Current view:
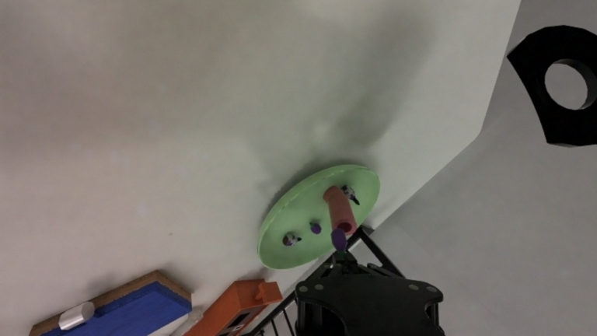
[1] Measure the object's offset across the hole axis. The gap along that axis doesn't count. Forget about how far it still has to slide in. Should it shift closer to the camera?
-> No

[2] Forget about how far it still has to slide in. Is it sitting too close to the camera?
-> Yes

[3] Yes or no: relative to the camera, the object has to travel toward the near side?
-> No

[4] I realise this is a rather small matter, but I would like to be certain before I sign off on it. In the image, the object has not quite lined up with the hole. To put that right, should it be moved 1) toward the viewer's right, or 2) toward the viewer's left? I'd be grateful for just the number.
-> 1

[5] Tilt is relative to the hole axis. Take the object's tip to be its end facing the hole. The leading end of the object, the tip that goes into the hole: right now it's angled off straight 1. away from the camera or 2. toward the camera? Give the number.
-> 2

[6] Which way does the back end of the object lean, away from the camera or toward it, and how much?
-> Away from the camera, 7 degrees.

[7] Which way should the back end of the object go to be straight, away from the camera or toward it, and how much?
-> Toward the camera, 7 degrees.
